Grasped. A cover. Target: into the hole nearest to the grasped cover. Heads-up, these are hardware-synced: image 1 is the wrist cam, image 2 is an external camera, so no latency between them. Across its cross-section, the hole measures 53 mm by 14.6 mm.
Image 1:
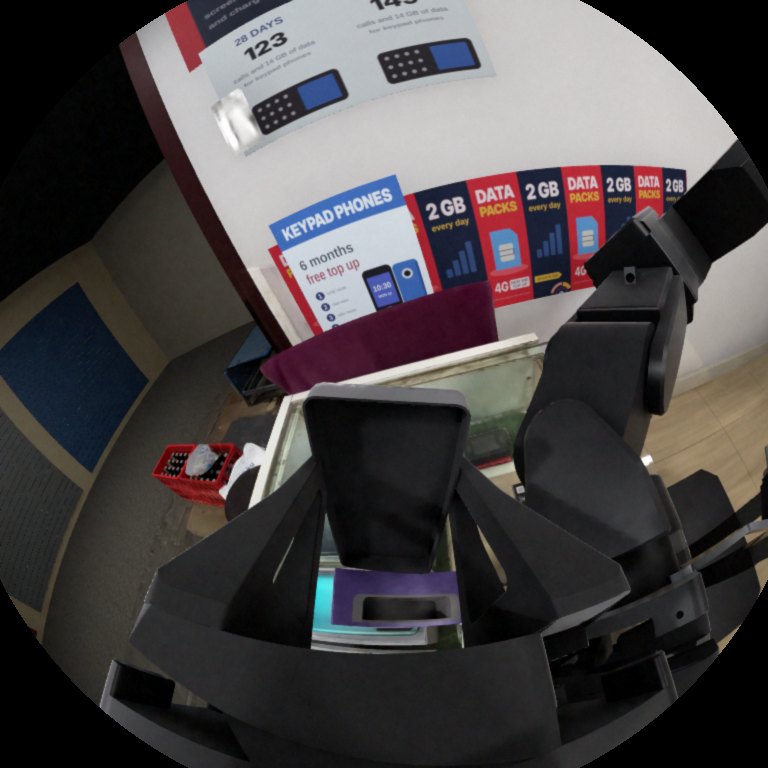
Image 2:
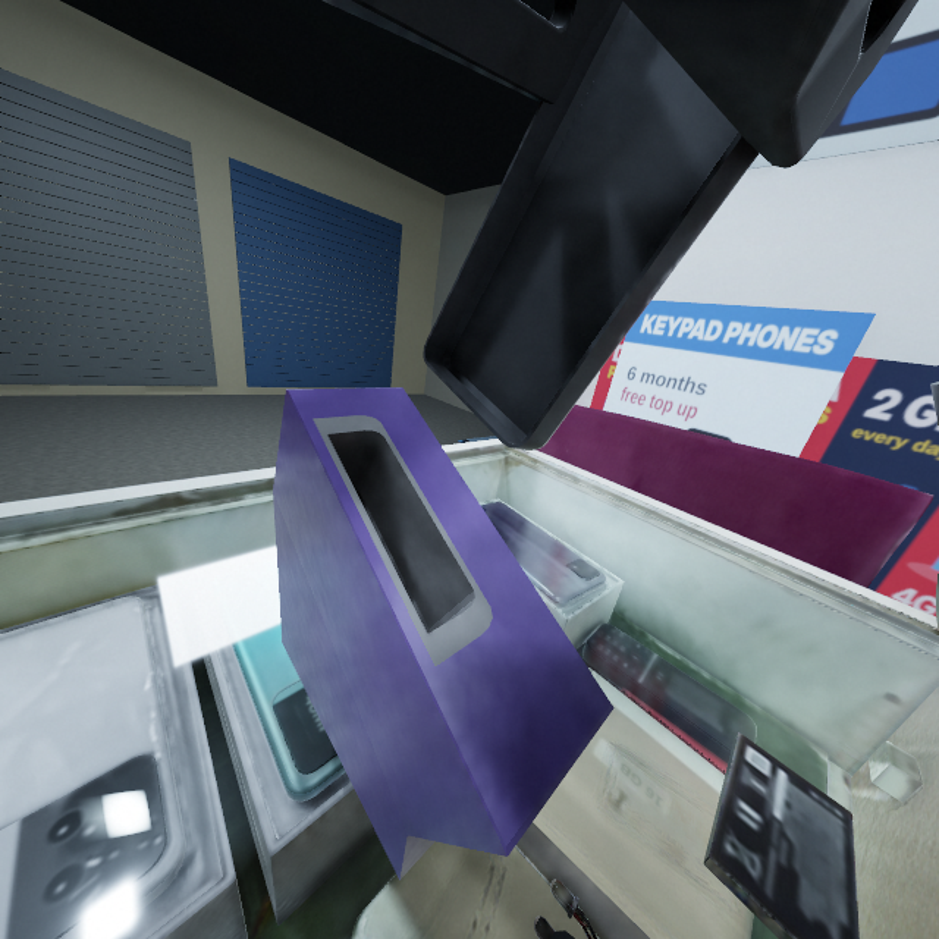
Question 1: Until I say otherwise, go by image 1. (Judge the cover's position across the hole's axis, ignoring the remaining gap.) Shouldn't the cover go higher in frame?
No
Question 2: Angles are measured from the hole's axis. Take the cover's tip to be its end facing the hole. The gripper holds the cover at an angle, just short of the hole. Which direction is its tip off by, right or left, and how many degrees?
Right, 10 degrees
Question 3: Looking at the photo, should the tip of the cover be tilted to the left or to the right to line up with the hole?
To the left.
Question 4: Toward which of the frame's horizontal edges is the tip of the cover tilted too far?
Toward the bottom edge
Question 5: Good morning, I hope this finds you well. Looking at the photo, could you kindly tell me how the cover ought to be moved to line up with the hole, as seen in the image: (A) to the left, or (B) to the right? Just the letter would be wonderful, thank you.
B
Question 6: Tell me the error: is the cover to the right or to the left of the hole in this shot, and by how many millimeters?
To the left, 16 millimeters
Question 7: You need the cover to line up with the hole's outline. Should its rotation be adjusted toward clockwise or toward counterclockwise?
It should be adjusted toward counterclockwise.
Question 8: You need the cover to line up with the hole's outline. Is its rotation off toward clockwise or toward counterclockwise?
It's off toward clockwise.
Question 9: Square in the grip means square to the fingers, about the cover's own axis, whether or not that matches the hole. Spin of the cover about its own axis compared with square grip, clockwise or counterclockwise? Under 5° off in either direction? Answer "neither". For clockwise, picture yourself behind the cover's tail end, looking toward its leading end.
clockwise
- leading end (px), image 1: (386, 564)
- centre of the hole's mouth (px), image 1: (408, 608)
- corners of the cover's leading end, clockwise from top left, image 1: (347, 553), (427, 560), (426, 574), (344, 566)
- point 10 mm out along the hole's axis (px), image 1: (412, 607)
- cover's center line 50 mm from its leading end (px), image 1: (386, 517)
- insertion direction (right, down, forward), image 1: [-0.17, 0.71, 0.68]
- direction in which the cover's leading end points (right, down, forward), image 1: [0.00, 0.85, 0.52]
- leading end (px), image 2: (472, 402)
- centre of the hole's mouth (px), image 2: (399, 512)
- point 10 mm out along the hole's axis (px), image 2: (413, 488)
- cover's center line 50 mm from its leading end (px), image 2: (591, 199)
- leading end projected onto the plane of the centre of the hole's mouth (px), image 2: (445, 447)
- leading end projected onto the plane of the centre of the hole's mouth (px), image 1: (380, 570)
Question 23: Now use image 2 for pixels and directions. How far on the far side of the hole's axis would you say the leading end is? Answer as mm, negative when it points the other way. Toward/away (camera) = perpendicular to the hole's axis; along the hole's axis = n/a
30
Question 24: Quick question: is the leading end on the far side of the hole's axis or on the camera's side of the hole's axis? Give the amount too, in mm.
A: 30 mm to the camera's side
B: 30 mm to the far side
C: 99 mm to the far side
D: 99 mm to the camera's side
B
